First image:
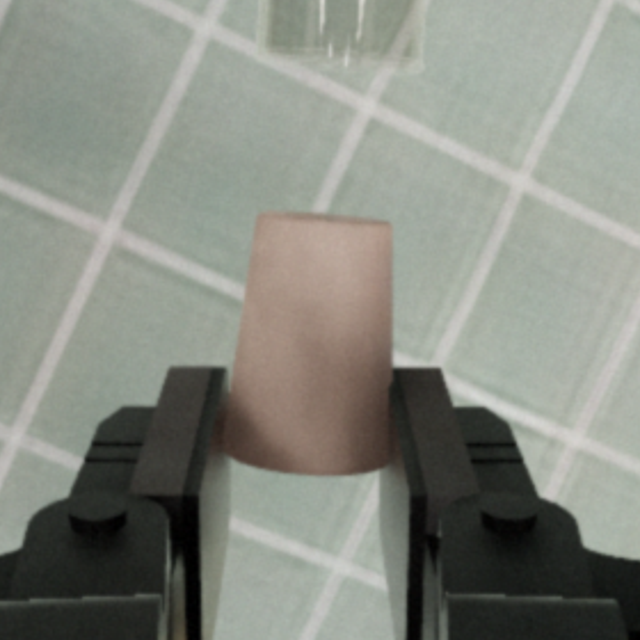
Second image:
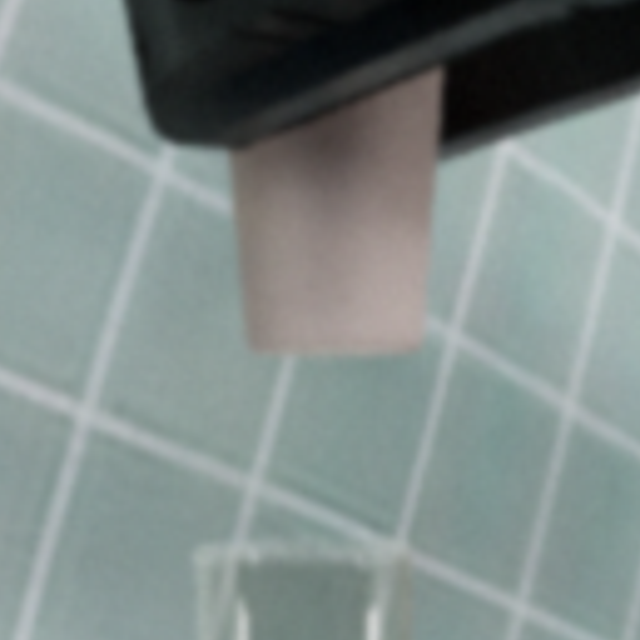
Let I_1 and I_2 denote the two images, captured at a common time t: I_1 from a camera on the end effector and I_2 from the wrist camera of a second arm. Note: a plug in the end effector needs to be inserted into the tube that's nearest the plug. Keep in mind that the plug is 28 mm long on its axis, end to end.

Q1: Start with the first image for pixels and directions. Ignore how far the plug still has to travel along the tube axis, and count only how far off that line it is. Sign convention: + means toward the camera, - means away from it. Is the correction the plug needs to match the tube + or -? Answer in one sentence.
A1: The correction is -.
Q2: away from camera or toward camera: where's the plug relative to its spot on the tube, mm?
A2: toward camera, 3.8 mm
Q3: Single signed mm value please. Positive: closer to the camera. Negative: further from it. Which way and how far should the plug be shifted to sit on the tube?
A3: -3.8
